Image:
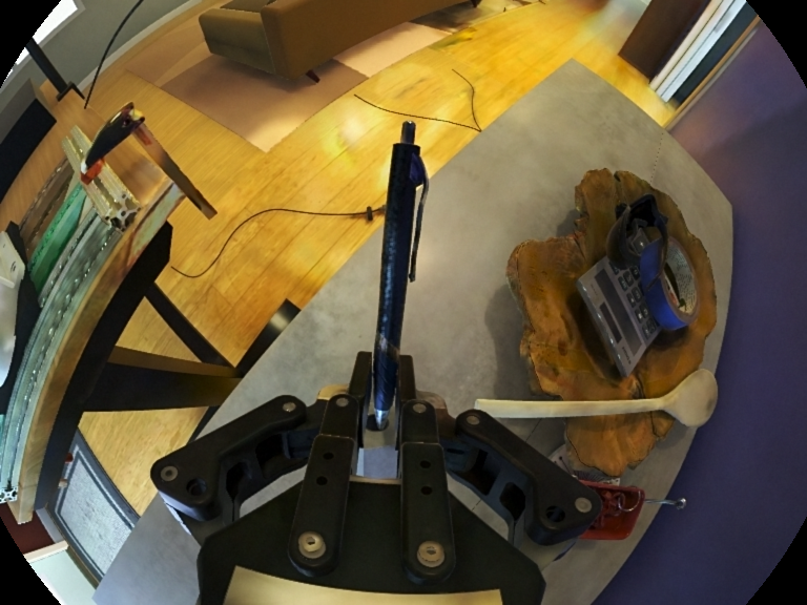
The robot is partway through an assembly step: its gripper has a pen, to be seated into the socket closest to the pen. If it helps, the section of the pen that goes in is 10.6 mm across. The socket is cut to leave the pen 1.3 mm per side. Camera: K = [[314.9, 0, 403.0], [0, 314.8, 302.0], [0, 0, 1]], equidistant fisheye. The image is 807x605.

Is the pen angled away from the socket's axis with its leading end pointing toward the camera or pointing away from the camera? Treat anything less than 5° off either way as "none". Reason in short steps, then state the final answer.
Leading end at (380,427)
50 mm back along its center line: (388,343)
If it were straight, that would be at (386,344)
The difference has a component of 0.3 px away from the camera
At about 1.02 px/mm, that's 0.3 / 1.02 = 0.3 mm
Its rear end leans asin(0.3 / 50) = 0° that way
=> none
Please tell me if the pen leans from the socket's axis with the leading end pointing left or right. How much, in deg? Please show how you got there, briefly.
Leading end at (380,427)
50 mm back along its center line: (388,343)
If it were straight, that would be at (386,344)
The difference has a component of 1.7 px right
At about 2.25 px/mm, that's 1.7 / 2.25 = 0.8 mm
Its rear end leans asin(0.8 / 50) = 1° that way, so its leading end points left
=> left, 1°
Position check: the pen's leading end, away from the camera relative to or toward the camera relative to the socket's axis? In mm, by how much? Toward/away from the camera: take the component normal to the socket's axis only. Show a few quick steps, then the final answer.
Leading end at (380,427), socket at (375,422)
Gap along the axis ≈ 1.6 mm
Pushed straight in, it lands at (380,429)
Its miss has a component of 6.9 px toward the camera
Scale that way ≈ 1.23 px/mm
Offset = 6.9 / 1.23 = 5.6 mm
=> toward, 5.6 mm
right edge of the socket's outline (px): (387,423)
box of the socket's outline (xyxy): [363, 414, 387, 430]
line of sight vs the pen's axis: 48°
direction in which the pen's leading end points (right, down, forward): [-0.10, 0.94, 0.32]
